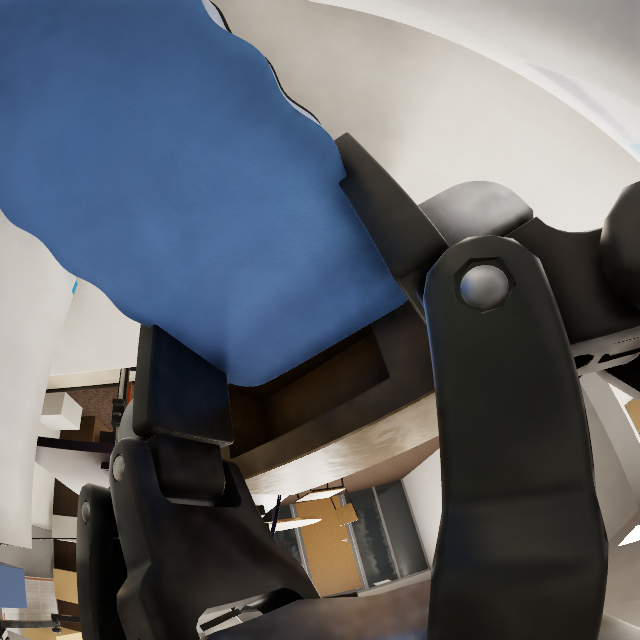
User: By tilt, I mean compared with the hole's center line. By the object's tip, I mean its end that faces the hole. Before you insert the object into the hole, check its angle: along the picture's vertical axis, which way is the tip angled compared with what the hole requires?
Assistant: Down
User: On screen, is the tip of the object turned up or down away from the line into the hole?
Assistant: down
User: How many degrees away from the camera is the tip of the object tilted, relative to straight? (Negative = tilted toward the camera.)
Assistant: -4°
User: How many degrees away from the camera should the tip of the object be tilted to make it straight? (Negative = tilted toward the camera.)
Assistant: 4°
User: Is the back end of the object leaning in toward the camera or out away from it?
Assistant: away
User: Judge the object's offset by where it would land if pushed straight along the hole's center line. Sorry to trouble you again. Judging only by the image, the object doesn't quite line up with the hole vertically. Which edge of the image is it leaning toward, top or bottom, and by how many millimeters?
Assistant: Top, 20 mm
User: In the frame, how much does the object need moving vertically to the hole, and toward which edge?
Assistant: 20 mm, toward the bottom edge
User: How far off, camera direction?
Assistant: 4 mm too close to the camera.
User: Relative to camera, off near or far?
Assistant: Near
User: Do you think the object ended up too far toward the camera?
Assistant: Yes
